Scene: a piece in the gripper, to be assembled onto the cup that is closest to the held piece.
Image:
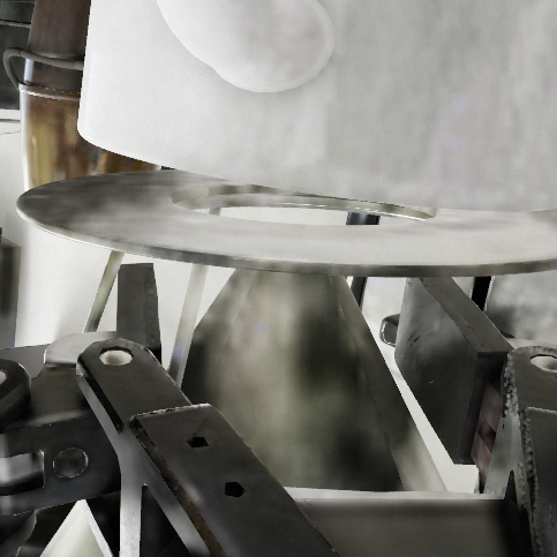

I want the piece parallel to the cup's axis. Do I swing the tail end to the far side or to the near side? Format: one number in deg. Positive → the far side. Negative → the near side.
0
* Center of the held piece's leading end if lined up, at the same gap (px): (301, 207)
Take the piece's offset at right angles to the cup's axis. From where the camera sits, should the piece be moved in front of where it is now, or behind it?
in front
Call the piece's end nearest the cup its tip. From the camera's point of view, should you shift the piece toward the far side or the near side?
The near side
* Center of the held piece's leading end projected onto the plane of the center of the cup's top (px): (309, 156)
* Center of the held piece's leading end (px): (301, 201)
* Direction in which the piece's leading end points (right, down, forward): [0.02, -0.97, -0.26]
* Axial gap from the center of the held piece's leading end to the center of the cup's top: 8.0 mm
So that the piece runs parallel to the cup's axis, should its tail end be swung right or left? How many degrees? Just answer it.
6 degrees left
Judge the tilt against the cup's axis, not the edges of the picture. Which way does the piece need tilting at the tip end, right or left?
Right
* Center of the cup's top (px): (310, 160)
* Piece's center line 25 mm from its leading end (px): (290, 335)
